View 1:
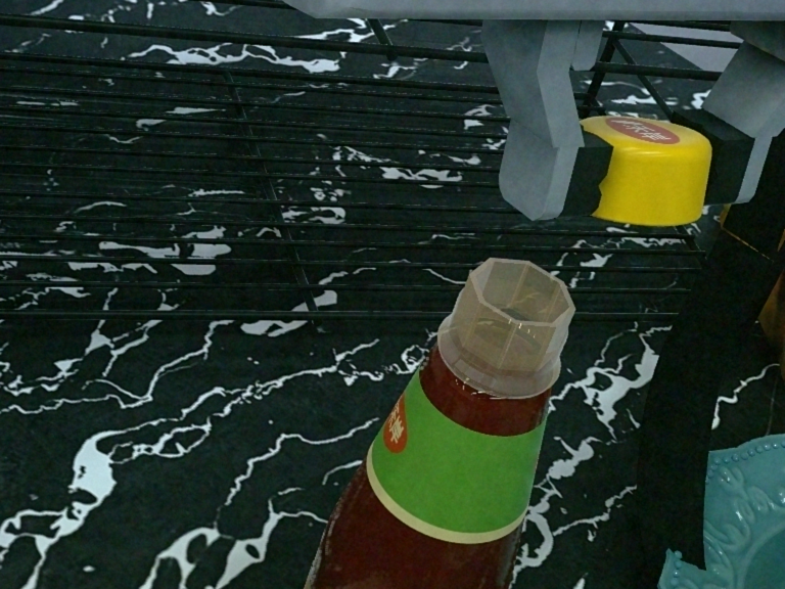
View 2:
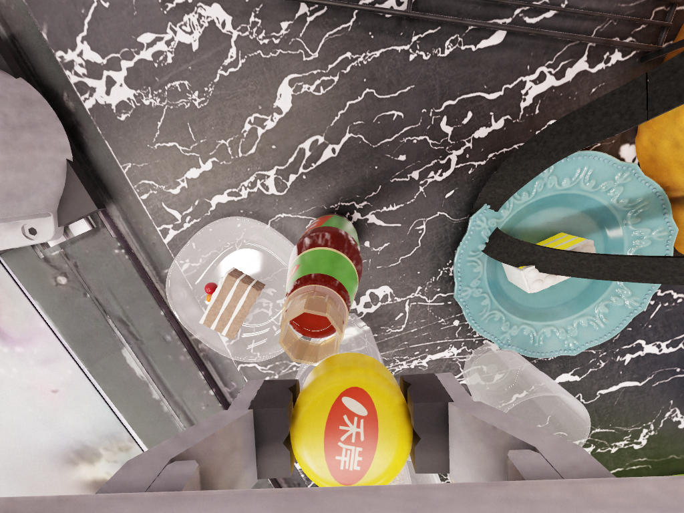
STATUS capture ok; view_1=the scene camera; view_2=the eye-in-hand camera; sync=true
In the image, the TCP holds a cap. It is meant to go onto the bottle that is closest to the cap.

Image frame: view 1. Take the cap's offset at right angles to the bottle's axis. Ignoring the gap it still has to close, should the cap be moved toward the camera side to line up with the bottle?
Yes

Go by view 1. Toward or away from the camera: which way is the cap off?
Away from the camera

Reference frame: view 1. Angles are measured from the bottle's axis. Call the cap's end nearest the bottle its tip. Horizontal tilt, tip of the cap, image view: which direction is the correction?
Left

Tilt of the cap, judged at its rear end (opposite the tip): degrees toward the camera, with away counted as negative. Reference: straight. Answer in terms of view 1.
-15°

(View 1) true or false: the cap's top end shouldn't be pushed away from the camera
true

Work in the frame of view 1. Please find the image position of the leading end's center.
(630, 205)

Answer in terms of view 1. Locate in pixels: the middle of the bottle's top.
(522, 291)

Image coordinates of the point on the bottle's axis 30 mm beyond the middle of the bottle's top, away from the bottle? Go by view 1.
(564, 186)

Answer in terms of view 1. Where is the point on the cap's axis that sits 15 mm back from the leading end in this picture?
(640, 139)

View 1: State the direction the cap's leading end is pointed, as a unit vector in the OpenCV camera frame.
[-0.09, 0.94, 0.34]

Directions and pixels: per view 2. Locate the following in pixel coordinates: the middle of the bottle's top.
(310, 338)

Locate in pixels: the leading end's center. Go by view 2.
(350, 404)

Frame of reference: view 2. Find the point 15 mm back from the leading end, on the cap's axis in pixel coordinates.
(351, 431)

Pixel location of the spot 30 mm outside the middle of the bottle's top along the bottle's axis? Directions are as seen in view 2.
(298, 394)

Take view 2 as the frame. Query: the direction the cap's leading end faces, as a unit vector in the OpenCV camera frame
[0.02, 0.08, 1.00]

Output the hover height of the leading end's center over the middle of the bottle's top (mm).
28 mm

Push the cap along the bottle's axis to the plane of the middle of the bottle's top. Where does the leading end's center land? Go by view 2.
(349, 350)

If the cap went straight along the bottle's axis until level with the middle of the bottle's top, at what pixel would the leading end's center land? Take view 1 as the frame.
(588, 301)

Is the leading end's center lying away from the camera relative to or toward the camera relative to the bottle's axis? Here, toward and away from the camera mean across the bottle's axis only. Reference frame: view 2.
Away

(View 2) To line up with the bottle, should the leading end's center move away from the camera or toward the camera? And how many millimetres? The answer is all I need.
Toward, 4 mm

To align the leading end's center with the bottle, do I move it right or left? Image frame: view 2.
Left

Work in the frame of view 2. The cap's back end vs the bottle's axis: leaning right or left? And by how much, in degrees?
Left, 3°
